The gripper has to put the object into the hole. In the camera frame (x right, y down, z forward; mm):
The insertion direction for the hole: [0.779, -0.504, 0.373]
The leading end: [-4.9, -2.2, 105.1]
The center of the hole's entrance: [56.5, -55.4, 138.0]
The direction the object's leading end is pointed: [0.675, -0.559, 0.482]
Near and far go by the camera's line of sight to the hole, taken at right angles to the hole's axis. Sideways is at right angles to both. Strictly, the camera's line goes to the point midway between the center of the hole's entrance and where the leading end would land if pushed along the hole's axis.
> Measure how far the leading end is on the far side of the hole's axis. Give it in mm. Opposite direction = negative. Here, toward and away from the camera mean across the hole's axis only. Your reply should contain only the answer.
-1.6
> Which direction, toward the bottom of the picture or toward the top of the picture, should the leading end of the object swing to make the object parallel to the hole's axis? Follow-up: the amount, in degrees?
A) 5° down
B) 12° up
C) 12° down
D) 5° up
A
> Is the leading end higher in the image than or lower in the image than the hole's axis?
lower
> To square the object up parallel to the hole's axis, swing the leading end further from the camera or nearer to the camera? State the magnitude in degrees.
8° nearer
